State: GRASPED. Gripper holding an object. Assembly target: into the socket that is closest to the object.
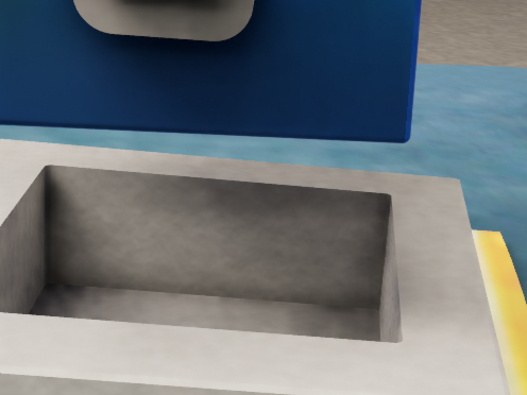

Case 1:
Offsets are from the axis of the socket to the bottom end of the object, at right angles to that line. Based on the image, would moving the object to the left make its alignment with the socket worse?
Yes

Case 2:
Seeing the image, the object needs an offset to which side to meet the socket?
The right

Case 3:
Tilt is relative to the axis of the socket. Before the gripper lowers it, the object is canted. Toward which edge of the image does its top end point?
Left

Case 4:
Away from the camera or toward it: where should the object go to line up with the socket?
Away from it
